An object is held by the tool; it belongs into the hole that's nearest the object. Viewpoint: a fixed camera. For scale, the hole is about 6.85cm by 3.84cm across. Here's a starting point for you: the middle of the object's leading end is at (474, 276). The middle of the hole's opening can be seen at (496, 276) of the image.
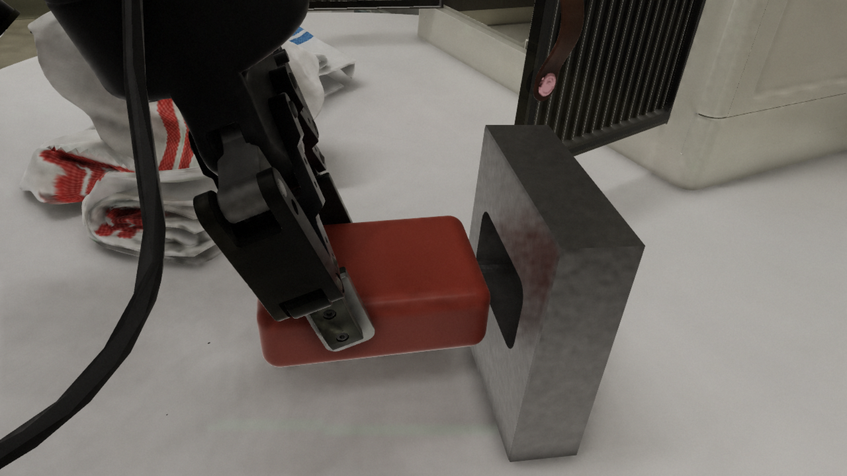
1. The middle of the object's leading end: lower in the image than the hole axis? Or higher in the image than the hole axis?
higher
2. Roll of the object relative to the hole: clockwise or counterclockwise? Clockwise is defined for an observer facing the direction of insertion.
clockwise
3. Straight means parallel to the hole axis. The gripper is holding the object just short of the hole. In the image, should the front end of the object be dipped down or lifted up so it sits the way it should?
down
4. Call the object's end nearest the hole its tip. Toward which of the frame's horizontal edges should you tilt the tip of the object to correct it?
Toward the bottom edge
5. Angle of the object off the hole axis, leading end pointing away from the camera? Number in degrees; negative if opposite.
-2
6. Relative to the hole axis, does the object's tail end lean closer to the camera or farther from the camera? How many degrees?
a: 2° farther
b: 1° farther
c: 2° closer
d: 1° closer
a
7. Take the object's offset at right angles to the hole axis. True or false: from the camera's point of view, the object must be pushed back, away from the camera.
False
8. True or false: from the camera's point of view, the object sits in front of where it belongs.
False
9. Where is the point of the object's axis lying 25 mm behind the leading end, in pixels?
(422, 281)
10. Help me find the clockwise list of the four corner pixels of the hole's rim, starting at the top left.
(484, 205), (525, 290), (511, 357), (474, 266)
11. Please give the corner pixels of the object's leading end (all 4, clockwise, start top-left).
(462, 217), (493, 294), (487, 340), (458, 261)
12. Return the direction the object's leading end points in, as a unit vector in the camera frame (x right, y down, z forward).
[0.98, -0.08, 0.17]
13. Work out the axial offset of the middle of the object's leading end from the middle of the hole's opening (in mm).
10
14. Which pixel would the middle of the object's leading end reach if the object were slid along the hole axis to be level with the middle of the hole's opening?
(494, 275)
